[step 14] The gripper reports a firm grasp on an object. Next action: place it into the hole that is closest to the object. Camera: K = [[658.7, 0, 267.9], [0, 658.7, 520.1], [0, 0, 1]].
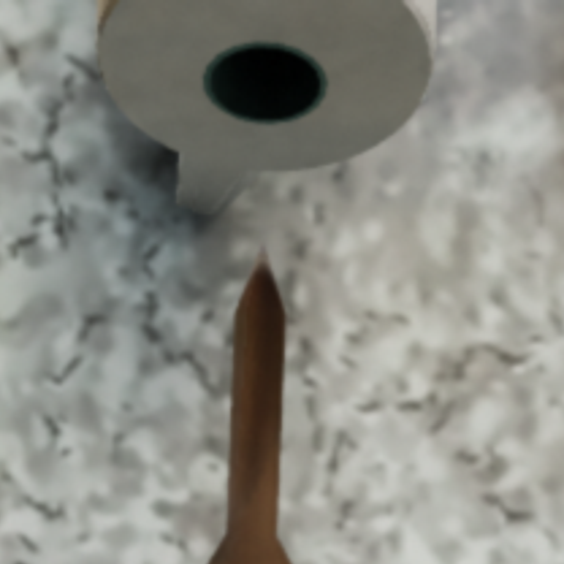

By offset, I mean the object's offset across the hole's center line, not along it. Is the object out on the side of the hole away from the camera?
No
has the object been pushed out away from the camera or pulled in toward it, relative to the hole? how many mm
pulled in toward the camera, 6 mm
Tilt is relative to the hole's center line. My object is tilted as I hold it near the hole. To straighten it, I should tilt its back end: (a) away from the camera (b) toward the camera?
b
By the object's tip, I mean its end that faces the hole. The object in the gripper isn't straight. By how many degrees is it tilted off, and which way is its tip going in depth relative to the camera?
2°, tip toward the camera
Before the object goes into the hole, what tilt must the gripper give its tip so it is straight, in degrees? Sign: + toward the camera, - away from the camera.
-2°
